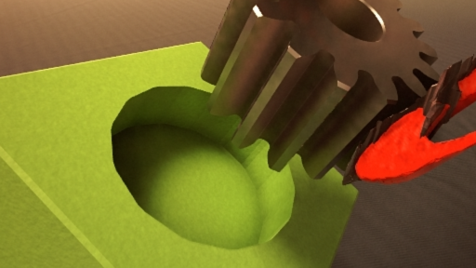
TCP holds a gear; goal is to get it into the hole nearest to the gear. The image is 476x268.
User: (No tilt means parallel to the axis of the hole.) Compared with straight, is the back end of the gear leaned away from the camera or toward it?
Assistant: Toward the camera
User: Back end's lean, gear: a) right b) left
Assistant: b
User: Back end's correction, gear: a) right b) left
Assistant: a
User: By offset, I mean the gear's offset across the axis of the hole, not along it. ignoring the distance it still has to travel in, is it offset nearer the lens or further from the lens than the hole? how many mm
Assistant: further from the lens, 3.6 mm
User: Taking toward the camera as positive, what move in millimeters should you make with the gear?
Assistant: 3.6 mm
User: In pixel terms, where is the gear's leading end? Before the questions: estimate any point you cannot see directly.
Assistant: (293, 94)
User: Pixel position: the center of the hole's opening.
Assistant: (215, 154)
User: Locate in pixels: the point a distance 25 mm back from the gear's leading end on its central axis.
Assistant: (349, 14)
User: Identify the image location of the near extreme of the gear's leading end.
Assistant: (247, 157)
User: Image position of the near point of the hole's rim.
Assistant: (156, 221)
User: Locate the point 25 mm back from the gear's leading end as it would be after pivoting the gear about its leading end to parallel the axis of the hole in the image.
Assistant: (363, 11)
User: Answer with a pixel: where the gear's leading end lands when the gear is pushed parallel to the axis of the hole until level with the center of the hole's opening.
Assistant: (238, 159)
